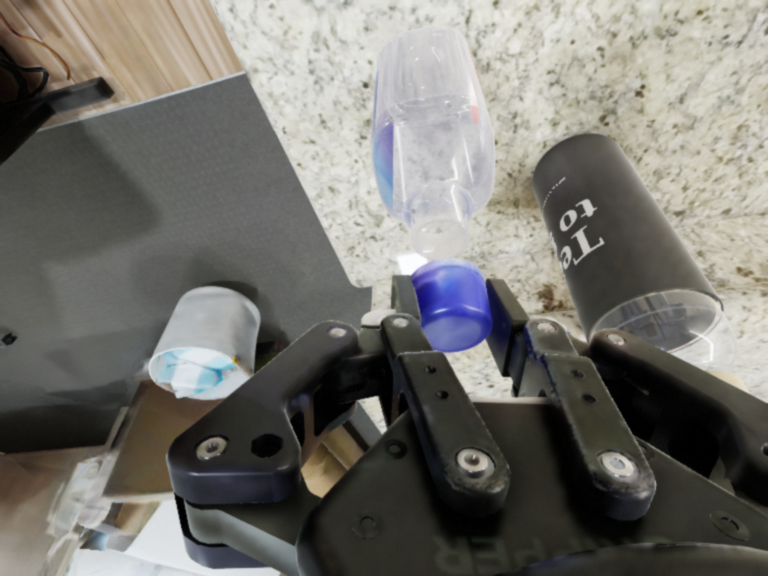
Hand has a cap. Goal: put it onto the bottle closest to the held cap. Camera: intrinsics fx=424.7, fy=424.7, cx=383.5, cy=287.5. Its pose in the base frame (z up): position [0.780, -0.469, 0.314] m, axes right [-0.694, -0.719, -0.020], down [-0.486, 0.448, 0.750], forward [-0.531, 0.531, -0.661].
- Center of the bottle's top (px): [440, 239]
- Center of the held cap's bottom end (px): [445, 285]
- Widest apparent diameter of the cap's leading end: 78 px
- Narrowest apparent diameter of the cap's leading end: 50 px
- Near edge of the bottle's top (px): [438, 217]
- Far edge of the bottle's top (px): [443, 260]
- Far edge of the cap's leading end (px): [447, 308]
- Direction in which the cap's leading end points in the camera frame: [-0.01, -0.76, 0.65]
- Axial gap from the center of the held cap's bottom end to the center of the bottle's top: 24.7 mm
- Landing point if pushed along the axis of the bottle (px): [441, 242]
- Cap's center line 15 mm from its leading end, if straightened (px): [448, 314]
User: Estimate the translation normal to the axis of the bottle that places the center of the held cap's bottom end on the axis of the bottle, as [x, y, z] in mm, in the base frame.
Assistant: [1.3, -1.0, 0.0]
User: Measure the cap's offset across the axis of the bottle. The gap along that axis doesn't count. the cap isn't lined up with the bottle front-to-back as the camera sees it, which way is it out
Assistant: back, away from the camera
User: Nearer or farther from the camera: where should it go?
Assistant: nearer
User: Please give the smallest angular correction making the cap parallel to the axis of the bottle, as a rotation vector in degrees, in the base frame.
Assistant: [-1, 2, 0]
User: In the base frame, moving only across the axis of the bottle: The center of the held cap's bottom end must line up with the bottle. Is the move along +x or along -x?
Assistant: +x
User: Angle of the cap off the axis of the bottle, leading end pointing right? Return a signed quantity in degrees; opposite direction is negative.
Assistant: -1
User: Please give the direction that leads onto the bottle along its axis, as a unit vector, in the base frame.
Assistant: [0.00, 0.00, -1.00]
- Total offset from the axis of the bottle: 1.7 mm
